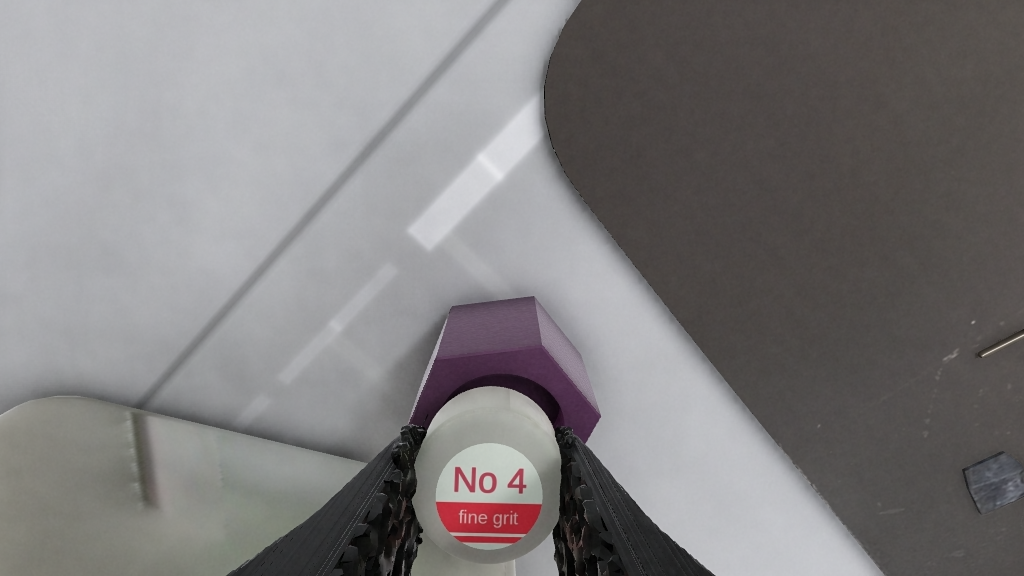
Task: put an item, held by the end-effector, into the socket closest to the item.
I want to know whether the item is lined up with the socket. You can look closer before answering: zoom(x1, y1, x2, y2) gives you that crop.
zoom(330, 266, 640, 576)
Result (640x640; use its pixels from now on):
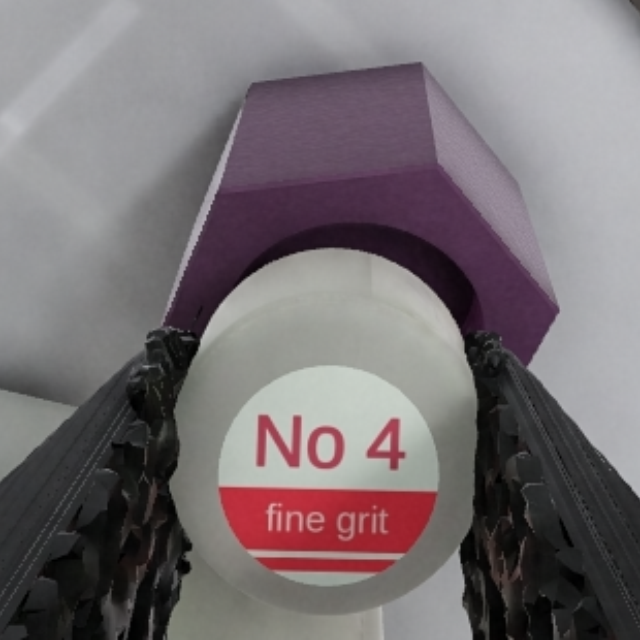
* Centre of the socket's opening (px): (353, 337)
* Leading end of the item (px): (332, 386)
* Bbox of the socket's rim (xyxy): [222, 222, 484, 441]
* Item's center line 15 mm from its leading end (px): (328, 446)
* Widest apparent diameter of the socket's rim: 263 px
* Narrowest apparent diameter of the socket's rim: 219 px
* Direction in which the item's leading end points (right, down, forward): [-0.02, -0.01, 1.00]
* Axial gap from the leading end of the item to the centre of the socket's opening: 12 mm
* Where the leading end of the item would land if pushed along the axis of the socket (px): (335, 317)
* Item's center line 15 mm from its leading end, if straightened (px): (327, 495)

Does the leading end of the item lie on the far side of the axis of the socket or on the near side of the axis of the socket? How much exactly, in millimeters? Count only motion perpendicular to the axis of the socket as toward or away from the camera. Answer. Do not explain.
Near side, 3 mm

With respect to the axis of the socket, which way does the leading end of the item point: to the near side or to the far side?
Far side

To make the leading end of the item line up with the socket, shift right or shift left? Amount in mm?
Right, 2 mm
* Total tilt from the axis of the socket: 19 degrees
